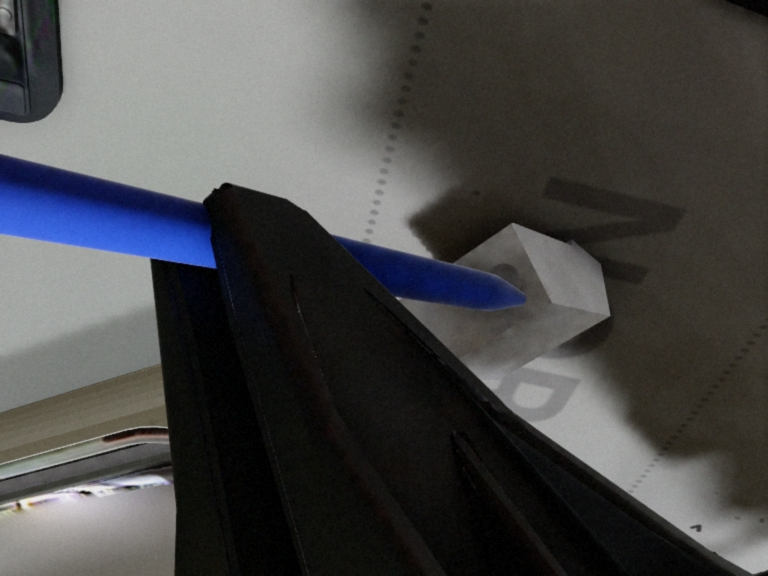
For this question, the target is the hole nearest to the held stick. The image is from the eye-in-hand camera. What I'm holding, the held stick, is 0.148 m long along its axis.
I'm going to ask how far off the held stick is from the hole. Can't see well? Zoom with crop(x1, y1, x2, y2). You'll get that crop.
crop(410, 170, 640, 400)
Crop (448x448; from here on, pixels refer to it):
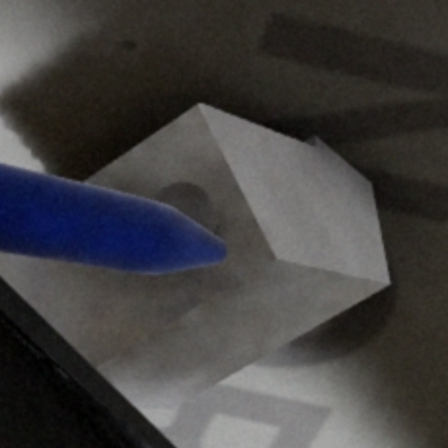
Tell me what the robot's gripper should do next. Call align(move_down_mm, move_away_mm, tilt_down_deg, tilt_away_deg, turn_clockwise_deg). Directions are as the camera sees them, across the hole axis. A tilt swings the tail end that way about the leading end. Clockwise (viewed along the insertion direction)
align(-1.7, 7.6, 0, 0, 0)
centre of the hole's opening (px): x=178, y=223
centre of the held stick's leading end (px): x=221, y=252
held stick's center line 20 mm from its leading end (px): x=112, y=230
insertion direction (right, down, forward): [0.58, 0.11, 0.81]
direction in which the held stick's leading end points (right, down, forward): [0.59, 0.10, 0.80]
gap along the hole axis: 5.1 mm
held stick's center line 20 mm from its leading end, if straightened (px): x=112, y=228
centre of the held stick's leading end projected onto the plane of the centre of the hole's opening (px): x=244, y=257
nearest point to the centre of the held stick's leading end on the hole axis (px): x=153, y=218
